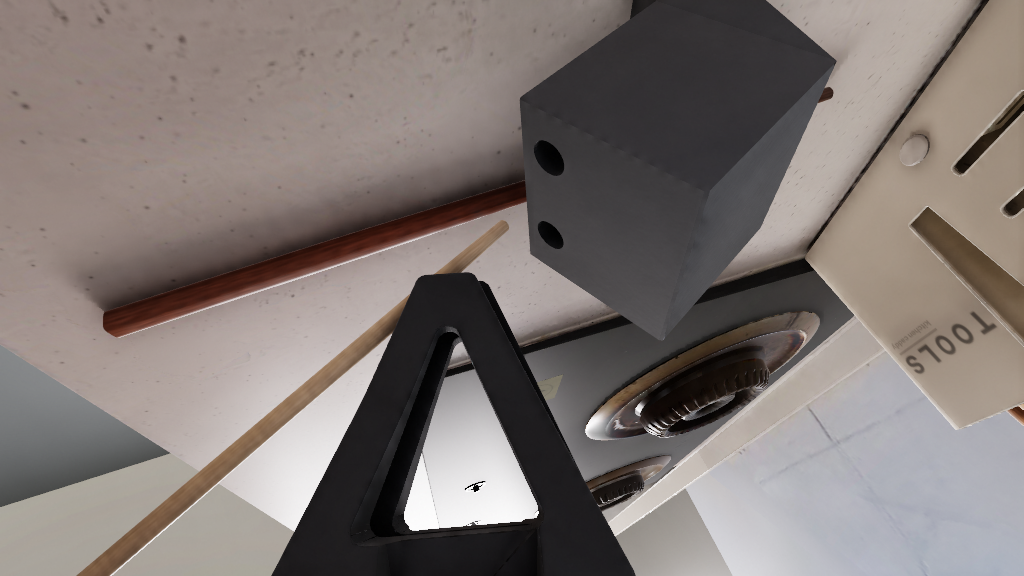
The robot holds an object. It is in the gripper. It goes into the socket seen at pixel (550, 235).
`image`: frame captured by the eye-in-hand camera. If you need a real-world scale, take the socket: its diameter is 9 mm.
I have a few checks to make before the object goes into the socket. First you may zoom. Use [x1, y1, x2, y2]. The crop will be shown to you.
[430, 140, 580, 290]
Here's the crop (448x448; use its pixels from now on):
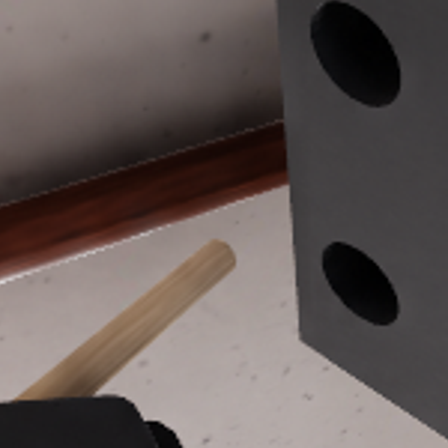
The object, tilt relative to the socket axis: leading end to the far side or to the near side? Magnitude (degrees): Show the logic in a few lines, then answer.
Leading end at [227, 249]
10 mm back along its center line: [146, 319]
If it were straight, that would be at [149, 315]
The difference has a component of 6.4 px to the far side
At about 4.44 px/mm, that's 6.4 / 4.44 = 1.4 mm
Its rear end leans asin(1.4 / 10) = 8° that way, so its leading end points to the near side
Final answer: 8° to the near side
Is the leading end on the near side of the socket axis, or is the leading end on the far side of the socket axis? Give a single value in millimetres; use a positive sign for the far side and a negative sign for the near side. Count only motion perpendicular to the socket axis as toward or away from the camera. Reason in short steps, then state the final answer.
Leading end at [227, 249], socket at [359, 284]
Gap along the axis ≈ 4.6 mm
Pushed straight in, it lands at [262, 221]
Its miss has a component of 33.6 px to the far side
Scale that way ≈ 5.43 px/mm
Offset = 33.6 / 5.43 = 6.2 mm
Final answer: 6.2
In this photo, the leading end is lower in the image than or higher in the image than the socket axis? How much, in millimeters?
10.0 mm higher
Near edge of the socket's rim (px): [380, 268]
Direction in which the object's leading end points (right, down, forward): [0.72, -0.65, 0.25]
